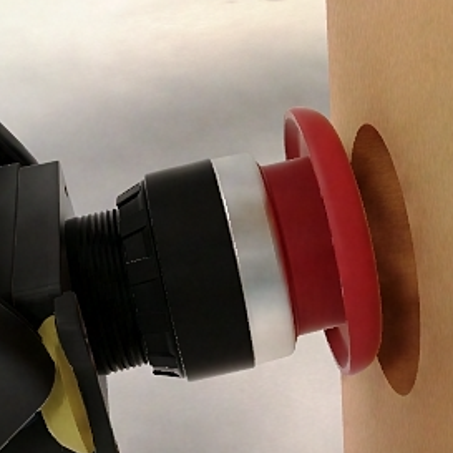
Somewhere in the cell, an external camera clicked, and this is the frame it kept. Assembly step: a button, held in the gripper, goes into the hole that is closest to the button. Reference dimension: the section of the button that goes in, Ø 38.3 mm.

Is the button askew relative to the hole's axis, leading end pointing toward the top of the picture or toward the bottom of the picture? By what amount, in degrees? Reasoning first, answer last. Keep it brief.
Leading end at [354, 232]
30 mm back along its center line: [141, 281]
If it were straight, that would be at [138, 261]
The difference has a component of 19.9 px toward the bottom of the picture
At about 7.41 px/mm, that's 19.9 / 7.41 = 2.7 mm
Its tail end leans asin(2.7 / 30) = 5° that way, so its leading end points toward the top of the picture
Answer: Up, 5°

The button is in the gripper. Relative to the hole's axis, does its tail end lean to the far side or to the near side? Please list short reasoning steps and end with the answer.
If it were straight, the button would be seen about 79° from end-on
It's seen about 81° from end-on
Its tail end leans 81 - 79 = 2° to the far side, so its leading end points to the near side
Answer: Far side
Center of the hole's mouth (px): [380, 258]
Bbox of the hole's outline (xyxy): [349, 124, 420, 395]
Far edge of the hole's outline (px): [354, 260]
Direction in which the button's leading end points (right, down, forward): [0.96, -0.21, 0.19]
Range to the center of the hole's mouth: 14.7 cm
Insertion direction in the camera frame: [0.97, -0.12, 0.22]
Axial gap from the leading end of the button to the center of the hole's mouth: 3.9 mm
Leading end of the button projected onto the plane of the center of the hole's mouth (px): [381, 228]
